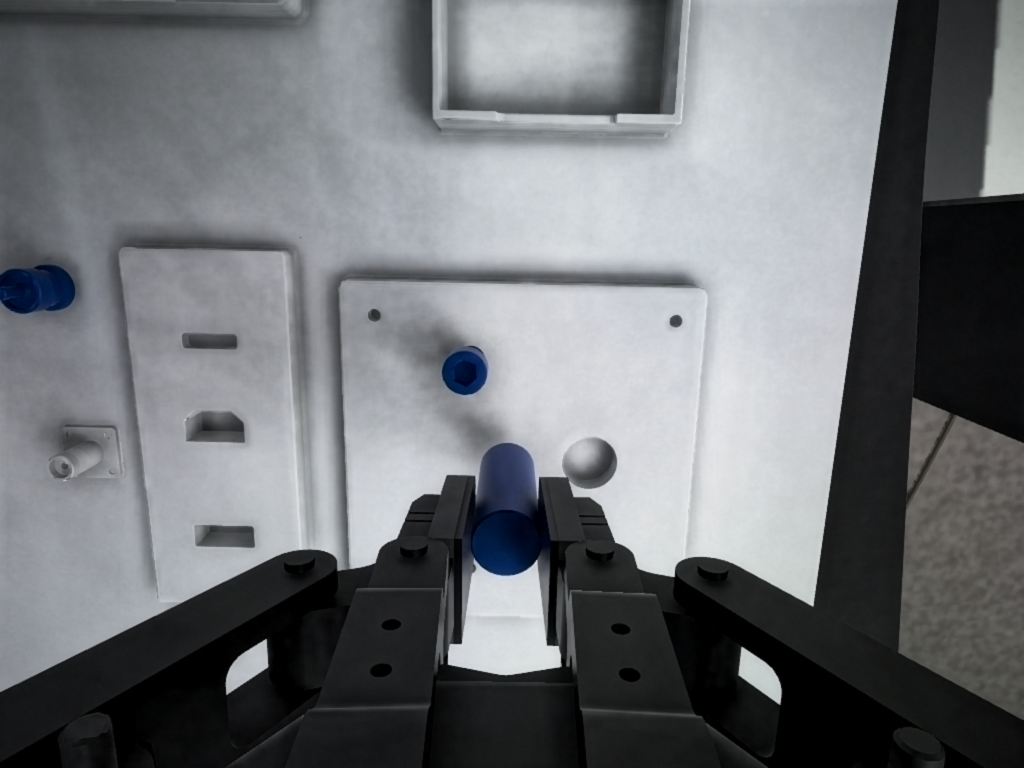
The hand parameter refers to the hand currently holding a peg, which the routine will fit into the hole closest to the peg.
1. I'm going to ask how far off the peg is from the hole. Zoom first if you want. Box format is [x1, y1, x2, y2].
[300, 300, 700, 700]
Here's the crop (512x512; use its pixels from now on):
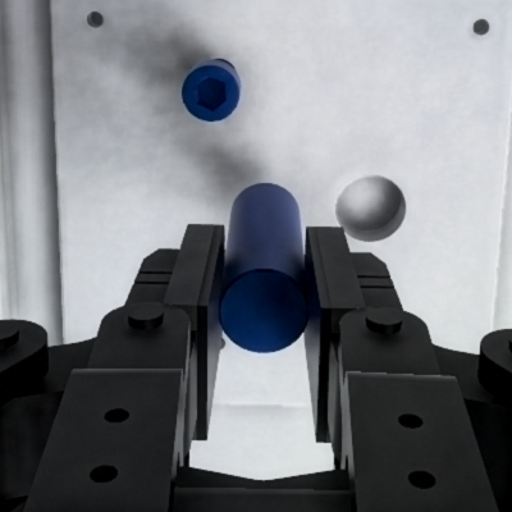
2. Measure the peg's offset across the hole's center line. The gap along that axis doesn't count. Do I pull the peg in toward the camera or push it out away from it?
Push it out away from the camera, 6.2 mm.
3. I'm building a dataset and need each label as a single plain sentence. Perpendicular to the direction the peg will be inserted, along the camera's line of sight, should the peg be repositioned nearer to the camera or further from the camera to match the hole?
It should be repositioned further from the camera.
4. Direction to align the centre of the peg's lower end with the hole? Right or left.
right
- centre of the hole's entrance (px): [370, 208]
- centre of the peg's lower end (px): [265, 215]
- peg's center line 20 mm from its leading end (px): [264, 248]
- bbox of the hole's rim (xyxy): [335, 175, 405, 241]
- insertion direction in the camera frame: [0.01, -0.22, 0.97]
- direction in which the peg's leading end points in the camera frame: [0.00, -0.22, 0.98]
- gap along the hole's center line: 0.0122 m
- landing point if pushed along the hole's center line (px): [266, 197]
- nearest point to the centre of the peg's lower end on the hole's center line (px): [375, 226]
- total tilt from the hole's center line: 1°
